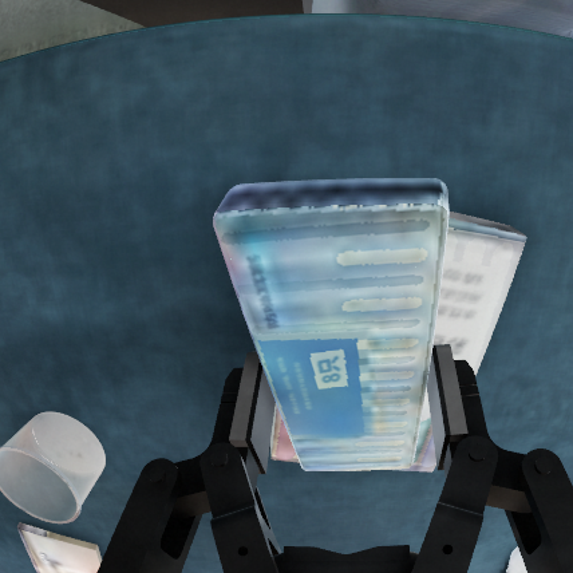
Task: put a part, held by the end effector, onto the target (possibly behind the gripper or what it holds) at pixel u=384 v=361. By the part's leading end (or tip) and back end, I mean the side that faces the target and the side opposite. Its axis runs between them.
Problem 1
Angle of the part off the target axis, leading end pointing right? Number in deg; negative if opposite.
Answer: 7

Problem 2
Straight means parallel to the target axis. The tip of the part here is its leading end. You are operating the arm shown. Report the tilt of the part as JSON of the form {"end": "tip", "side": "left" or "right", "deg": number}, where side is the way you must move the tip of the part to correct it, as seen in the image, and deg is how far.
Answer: {"end": "tip", "side": "left", "deg": 7}

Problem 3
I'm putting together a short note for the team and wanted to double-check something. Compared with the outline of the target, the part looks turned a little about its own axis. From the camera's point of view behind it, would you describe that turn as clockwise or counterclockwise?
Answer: Counterclockwise

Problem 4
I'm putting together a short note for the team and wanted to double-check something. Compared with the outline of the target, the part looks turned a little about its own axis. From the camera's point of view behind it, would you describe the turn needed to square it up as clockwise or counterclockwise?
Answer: Clockwise

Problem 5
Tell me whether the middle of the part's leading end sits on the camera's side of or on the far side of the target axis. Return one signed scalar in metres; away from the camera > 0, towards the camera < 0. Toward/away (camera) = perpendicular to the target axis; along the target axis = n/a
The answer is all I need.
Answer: -0.0248

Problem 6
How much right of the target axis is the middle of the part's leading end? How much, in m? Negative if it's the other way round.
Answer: -0.0126

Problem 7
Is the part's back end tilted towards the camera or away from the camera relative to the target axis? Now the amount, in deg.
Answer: away, 21°

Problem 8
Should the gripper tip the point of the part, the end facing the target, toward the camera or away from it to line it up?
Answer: Away from it
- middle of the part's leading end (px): (351, 357)
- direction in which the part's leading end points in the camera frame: [0.00, -0.74, 0.67]
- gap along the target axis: 0.0317 m
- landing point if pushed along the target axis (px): (346, 318)
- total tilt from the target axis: 22°
